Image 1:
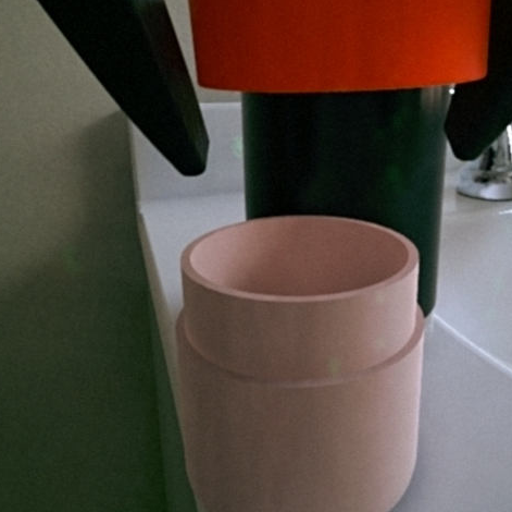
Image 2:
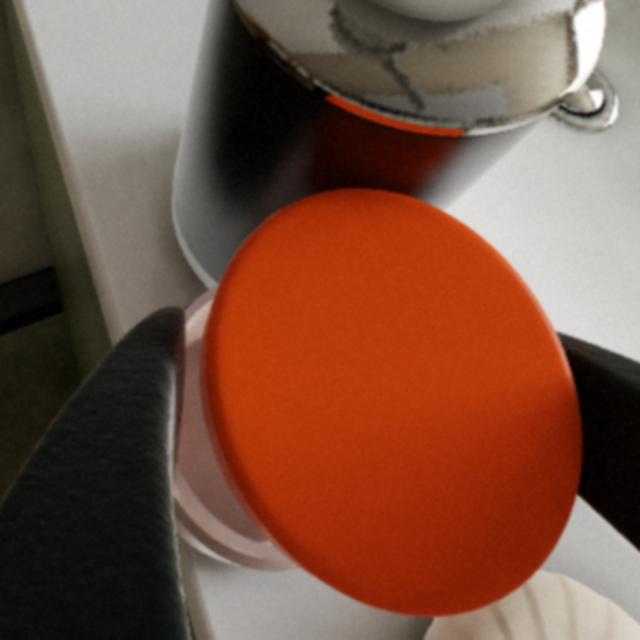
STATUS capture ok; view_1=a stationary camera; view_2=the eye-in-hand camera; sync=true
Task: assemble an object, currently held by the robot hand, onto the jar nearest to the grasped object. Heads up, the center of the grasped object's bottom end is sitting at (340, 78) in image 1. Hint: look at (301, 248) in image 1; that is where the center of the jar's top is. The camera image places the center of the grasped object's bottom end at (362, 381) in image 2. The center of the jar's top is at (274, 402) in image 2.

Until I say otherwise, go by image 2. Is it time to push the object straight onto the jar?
Not yet. Swing the object's back end 3° right and 3° up in the image, pivoting on its leading end. Shift the object 8.1 mm left. Then push it straight on.
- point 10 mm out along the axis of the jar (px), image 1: (300, 204)
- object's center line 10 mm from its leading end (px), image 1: (339, 24)
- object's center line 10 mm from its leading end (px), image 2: (377, 374)
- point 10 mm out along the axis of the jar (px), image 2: (283, 395)
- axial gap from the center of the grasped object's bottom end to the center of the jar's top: 35.9 mm
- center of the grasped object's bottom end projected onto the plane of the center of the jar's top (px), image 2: (313, 409)
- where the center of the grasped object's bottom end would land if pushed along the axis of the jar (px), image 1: (338, 249)
